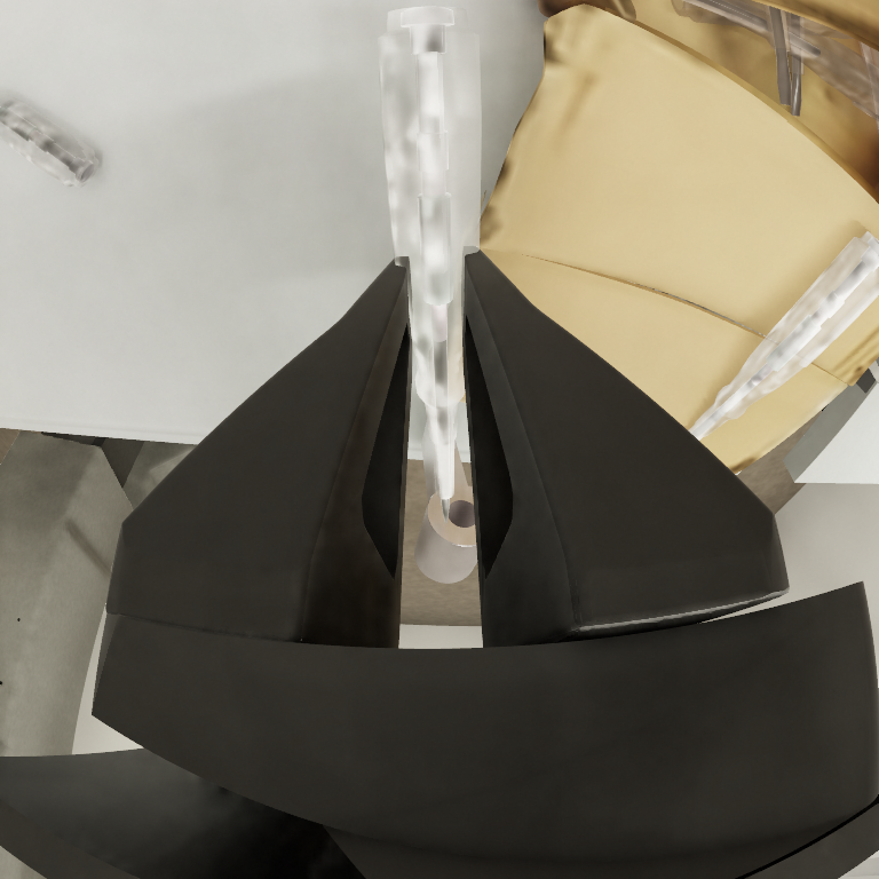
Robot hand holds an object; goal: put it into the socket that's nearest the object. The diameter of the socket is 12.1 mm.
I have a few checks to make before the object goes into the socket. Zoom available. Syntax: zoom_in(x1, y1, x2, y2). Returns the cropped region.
zoom_in(380, 470, 510, 600)
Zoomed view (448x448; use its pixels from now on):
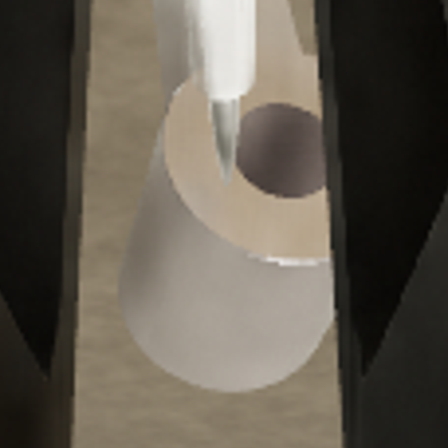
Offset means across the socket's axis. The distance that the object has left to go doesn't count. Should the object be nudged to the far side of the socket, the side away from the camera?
Yes
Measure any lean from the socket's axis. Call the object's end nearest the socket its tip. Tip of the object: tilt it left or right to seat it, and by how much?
Left by 11°
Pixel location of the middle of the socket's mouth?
(285, 150)
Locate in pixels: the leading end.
(226, 167)
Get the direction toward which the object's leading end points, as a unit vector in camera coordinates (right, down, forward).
[0.03, 0.66, 0.75]
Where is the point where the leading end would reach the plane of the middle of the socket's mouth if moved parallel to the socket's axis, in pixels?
(218, 189)
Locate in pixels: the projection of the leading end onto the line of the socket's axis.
(294, 127)
